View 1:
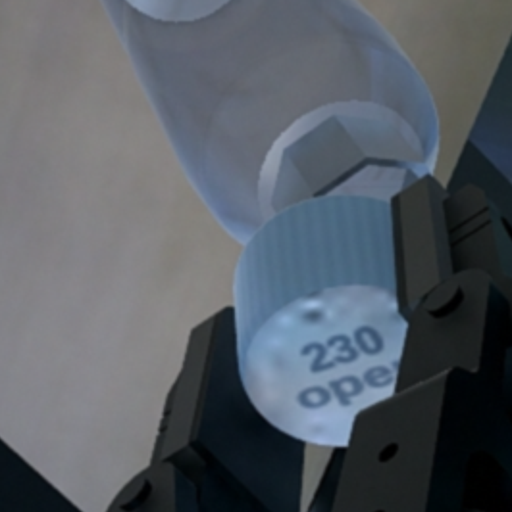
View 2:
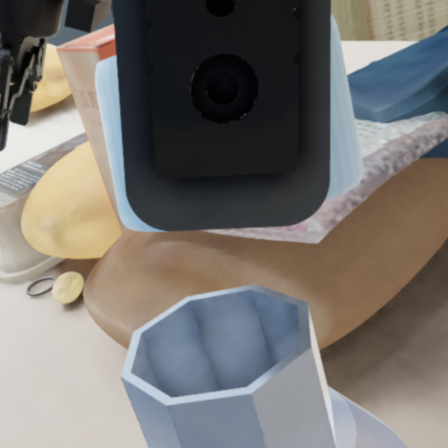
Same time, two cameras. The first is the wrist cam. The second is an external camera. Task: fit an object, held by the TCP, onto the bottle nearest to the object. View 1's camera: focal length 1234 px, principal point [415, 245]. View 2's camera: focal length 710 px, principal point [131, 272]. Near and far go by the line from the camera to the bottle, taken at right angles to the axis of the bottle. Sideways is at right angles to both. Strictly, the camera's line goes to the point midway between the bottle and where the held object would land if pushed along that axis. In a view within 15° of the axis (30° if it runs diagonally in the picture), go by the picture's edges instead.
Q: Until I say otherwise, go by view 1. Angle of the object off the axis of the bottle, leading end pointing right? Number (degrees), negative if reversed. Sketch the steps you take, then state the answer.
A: Leading end at [340, 279]
20 mm back along its center line: [350, 359]
If it were straight, that would be at [382, 346]
The difference has a component of 34.2 px left
At about 6.77 px/mm, that's 34.2 / 6.77 = 5.1 mm
Its back end leans asin(5.1 / 20) = 15° that way, so its leading end points right
Answer: 15
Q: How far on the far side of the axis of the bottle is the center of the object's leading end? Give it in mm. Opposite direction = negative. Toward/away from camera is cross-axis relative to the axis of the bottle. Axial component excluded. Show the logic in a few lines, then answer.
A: View 1: leading end at [340, 279], bottle at [377, 228]
View 2: leading end at [239, 200], bottle at [214, 339]
Let g be the gap along the axis, d the offset away from view 1's camera, and s the offset to the right in view 1
s ≈ -9.9 mm
In view 1 it looks 3.2 mm out along the axis: 0.57 g + 0.82 d + 0.03 s = 3.2
In view 2 it looks 17.5 mm out along the axis: 0.84 g + 0.14 d - 0.52 s = 17.5
Solving: g = 15.8 mm, d = -6.7 mm
Answer: -6.7
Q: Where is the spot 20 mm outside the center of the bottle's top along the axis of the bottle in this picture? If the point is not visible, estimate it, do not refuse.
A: [418, 286]
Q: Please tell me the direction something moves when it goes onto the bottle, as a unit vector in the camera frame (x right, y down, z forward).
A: [-0.36, -0.48, 0.80]
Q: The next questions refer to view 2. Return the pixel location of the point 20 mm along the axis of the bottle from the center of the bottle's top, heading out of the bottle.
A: [175, 214]
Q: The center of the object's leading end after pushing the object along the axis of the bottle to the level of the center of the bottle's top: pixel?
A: [264, 294]
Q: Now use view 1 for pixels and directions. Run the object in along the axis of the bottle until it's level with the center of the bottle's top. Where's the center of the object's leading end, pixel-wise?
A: [311, 233]
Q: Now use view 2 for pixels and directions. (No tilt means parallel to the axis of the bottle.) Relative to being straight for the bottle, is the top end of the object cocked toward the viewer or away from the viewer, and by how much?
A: Away from the viewer, 14°
